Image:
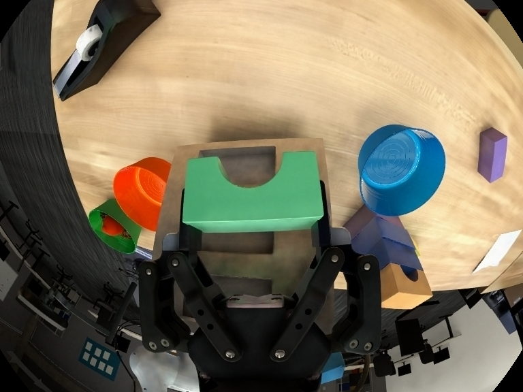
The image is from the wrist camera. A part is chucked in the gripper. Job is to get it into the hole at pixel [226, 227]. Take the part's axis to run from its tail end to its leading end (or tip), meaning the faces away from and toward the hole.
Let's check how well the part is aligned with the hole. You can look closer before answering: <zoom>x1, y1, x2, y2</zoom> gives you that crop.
<zoom>160, 80, 430, 350</zoom>
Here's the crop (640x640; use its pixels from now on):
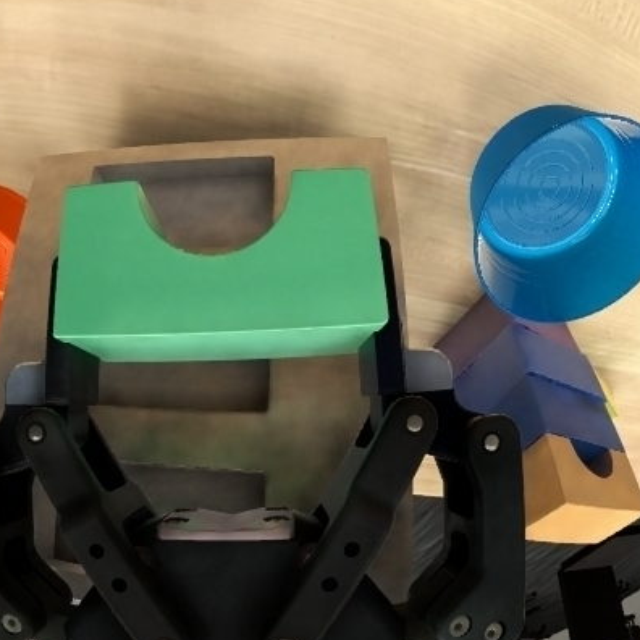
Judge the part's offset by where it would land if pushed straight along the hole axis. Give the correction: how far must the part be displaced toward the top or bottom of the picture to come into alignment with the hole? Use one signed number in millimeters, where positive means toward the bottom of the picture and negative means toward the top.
+10 mm
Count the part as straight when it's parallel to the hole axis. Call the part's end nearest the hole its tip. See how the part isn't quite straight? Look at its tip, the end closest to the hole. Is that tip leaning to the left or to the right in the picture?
Left
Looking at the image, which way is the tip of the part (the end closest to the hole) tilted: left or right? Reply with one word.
left
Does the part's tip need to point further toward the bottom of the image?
Yes
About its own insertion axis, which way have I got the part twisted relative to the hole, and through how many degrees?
Counterclockwise, through 4 degrees.
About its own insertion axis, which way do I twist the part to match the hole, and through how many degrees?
Clockwise, through 4 degrees.
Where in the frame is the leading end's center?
(228, 295)
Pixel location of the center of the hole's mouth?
(156, 350)
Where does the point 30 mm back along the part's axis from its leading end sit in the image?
(215, 260)
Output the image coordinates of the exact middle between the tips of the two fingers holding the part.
(220, 228)
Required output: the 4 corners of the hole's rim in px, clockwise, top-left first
(66, 294), (272, 294), (268, 413), (49, 400)
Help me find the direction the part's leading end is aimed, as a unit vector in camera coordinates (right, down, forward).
[0.08, 0.31, 0.95]
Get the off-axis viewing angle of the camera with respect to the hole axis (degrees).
23°
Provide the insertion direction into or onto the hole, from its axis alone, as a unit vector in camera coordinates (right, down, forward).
[0.13, 0.40, 0.91]
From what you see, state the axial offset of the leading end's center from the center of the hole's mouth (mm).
22 mm
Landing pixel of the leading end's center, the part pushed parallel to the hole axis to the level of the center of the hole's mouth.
(238, 319)
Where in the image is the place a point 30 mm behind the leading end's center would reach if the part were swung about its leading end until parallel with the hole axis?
(209, 249)
